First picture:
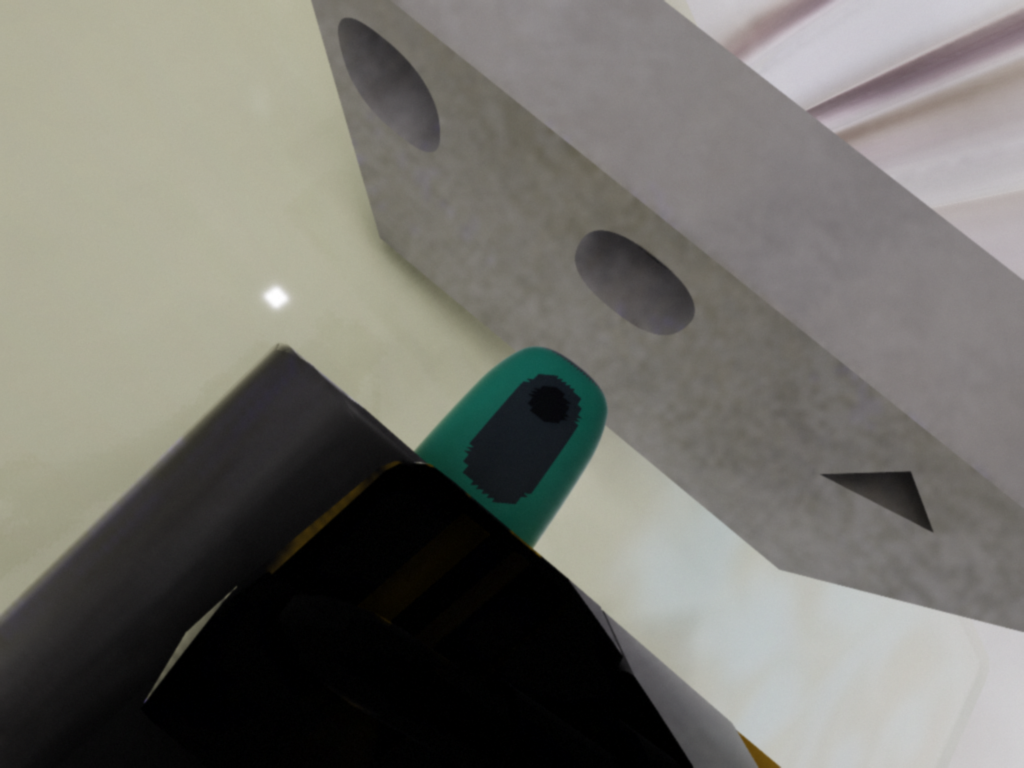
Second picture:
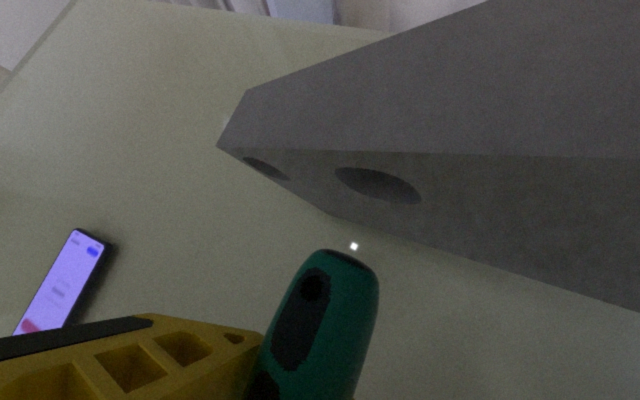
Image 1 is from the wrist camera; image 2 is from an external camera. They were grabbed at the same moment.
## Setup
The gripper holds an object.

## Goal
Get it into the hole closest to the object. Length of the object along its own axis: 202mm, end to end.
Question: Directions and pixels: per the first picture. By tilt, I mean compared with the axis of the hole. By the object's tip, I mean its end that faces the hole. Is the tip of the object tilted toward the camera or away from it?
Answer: away
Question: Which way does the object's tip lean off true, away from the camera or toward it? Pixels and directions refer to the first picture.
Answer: Away
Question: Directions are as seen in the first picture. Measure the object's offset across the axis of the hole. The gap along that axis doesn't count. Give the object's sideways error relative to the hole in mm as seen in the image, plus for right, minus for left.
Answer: +2 mm
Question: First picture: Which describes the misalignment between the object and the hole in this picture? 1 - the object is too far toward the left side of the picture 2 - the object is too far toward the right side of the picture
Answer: 2
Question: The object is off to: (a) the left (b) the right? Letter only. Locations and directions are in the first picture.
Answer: b
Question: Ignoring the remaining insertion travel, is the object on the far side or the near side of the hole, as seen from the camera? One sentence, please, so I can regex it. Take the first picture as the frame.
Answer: It is on the near side.
